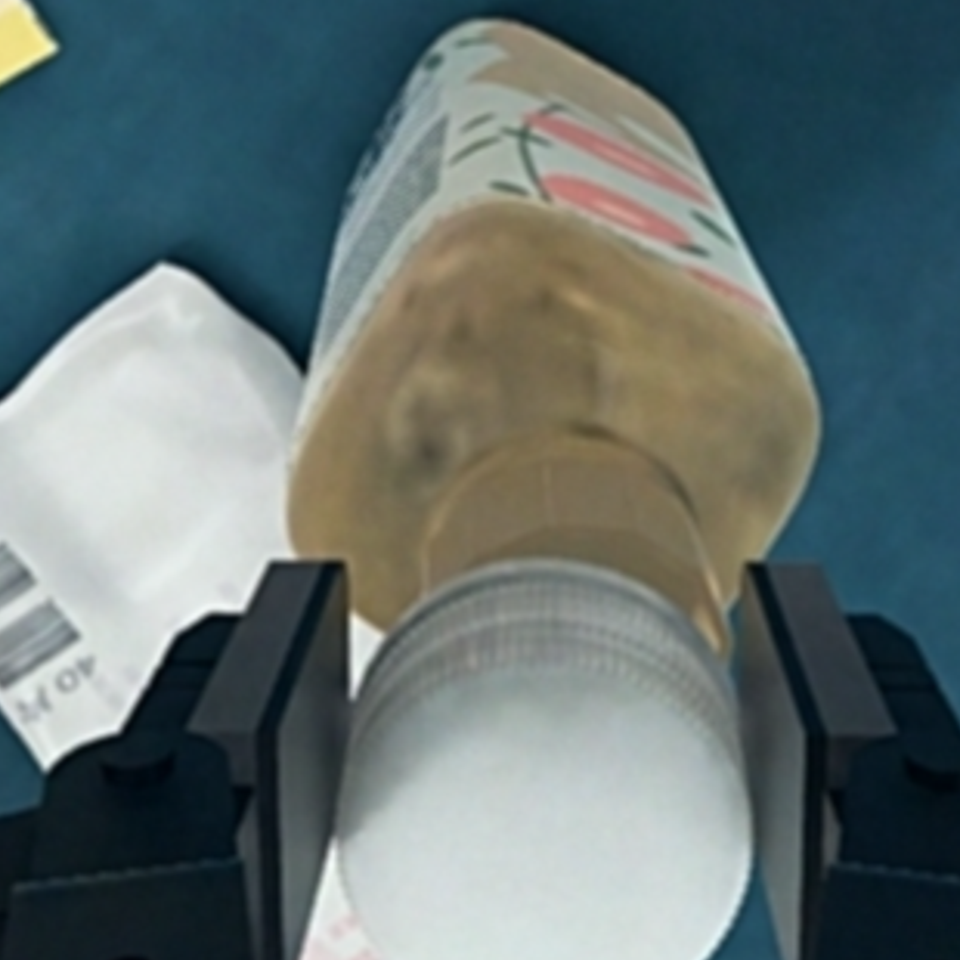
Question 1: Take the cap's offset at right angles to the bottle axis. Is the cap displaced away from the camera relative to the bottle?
Yes

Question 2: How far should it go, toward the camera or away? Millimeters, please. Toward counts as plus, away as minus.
+2.0 mm

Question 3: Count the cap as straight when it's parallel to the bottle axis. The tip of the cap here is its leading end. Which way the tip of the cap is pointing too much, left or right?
It points too much to the right.

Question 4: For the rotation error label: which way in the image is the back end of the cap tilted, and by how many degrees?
Left, 3°

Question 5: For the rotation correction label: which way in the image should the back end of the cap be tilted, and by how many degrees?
Right, 3°

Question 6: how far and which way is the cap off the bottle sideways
3.8 mm left

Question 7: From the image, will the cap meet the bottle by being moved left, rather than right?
No

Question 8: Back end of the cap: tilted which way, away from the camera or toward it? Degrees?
Toward the camera, 6°

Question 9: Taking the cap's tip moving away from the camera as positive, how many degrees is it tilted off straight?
6°
